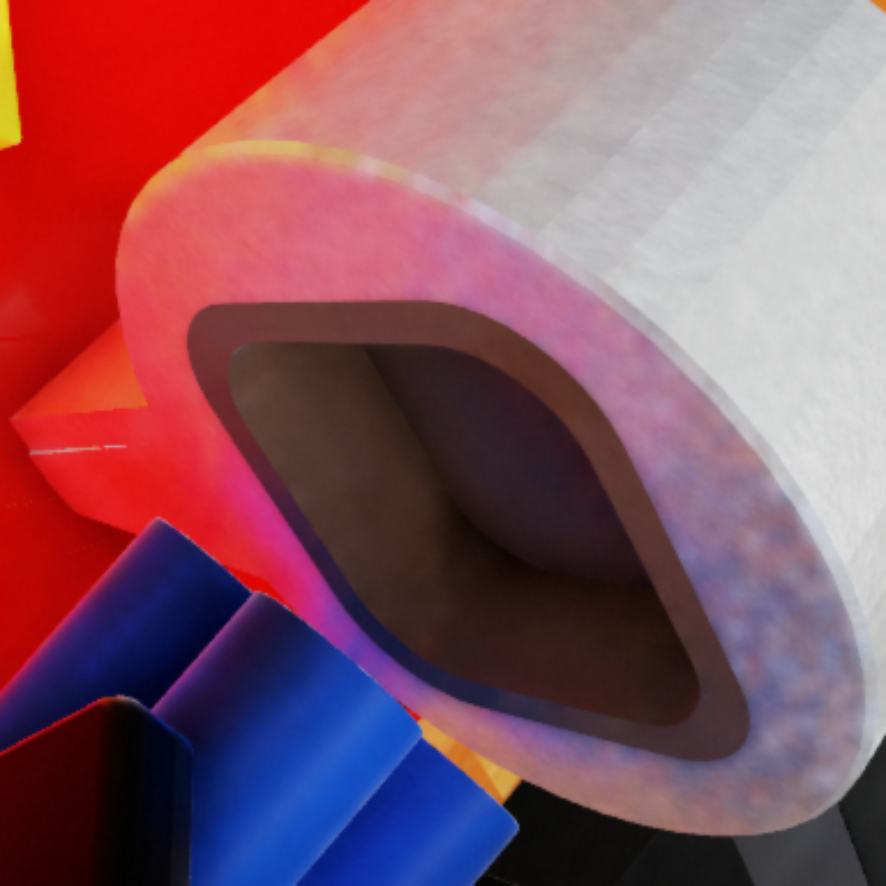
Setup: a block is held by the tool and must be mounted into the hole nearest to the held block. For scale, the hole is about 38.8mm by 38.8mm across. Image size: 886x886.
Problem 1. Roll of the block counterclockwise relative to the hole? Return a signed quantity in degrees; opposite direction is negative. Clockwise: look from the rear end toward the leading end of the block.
-7
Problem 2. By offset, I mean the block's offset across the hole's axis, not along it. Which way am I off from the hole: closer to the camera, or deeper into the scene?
Deeper into the scene.
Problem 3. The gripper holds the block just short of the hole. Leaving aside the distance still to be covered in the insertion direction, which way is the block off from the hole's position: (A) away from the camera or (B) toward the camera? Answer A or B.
A
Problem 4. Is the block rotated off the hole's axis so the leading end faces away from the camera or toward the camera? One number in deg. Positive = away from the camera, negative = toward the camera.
-16
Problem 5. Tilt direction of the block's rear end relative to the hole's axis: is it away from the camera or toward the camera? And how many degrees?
16° away
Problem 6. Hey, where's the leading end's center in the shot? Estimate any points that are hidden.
(336, 673)
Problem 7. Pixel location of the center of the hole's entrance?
(454, 537)
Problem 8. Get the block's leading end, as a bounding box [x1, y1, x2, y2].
[125, 491, 551, 854]
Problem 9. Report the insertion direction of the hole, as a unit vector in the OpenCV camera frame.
[0.60, -0.66, 0.46]
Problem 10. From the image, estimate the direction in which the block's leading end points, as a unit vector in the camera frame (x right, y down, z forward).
[0.64, -0.74, 0.20]
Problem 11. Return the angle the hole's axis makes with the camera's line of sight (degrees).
63
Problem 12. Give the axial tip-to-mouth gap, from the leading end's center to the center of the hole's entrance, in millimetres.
7.4
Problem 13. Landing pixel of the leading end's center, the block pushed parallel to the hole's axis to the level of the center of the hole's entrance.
(385, 616)
